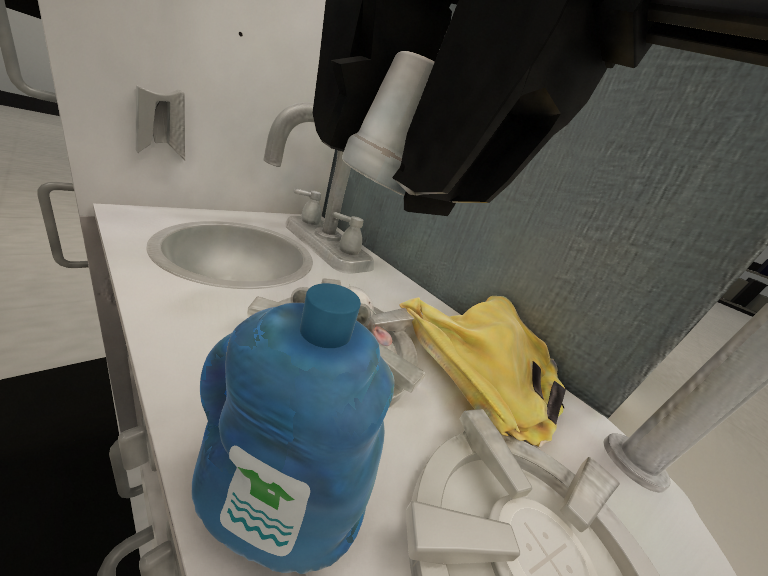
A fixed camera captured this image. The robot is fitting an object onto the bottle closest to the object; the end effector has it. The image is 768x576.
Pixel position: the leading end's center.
(387, 181)
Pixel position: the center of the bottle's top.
(334, 296)
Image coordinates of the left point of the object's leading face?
(341, 158)
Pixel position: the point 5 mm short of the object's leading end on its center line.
(396, 162)
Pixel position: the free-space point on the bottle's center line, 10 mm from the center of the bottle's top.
(342, 264)
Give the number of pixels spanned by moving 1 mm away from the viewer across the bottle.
1.8
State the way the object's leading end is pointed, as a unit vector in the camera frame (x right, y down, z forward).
[-0.43, 0.81, 0.41]
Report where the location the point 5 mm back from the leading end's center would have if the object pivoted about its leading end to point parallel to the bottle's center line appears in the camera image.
(394, 161)
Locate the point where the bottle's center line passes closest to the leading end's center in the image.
(364, 178)
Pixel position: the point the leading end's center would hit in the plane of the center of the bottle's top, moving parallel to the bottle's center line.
(355, 291)
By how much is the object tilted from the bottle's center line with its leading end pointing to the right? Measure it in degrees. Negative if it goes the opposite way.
-9
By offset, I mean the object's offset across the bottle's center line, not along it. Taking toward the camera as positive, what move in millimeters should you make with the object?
5.8 mm
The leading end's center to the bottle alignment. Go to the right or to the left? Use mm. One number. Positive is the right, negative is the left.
-5.6
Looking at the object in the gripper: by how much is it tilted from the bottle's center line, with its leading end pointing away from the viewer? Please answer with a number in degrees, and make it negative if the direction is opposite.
-1
